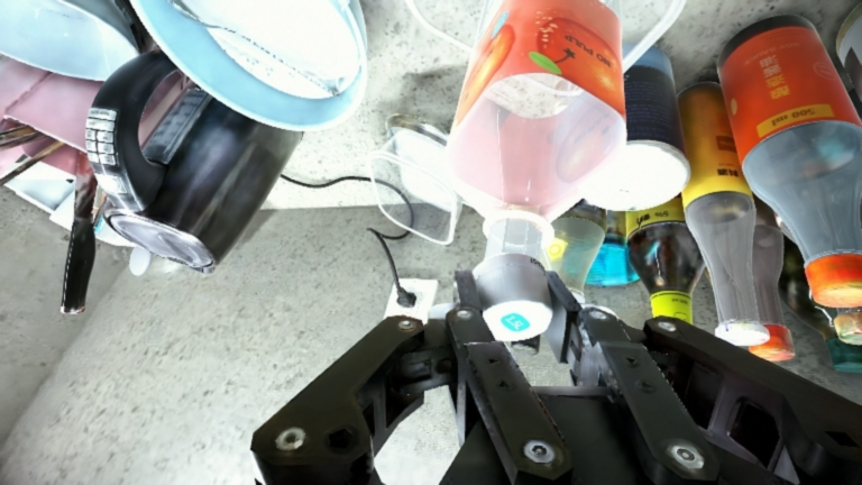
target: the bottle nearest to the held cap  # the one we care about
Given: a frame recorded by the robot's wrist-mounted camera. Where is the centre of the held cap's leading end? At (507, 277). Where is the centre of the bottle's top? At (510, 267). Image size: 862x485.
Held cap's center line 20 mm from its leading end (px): (514, 318)
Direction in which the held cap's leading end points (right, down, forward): [0.00, -0.72, 0.69]
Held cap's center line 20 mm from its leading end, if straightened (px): (501, 322)
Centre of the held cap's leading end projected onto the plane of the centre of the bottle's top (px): (509, 258)
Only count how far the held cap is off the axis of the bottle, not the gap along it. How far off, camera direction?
8 mm too close to the camera.
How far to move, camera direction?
8 mm away from the camera.
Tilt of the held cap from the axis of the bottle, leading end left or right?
Left
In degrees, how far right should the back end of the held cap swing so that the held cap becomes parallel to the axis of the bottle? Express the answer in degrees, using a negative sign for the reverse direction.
-14
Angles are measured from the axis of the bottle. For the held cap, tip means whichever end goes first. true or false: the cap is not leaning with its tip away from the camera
false
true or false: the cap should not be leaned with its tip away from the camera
true
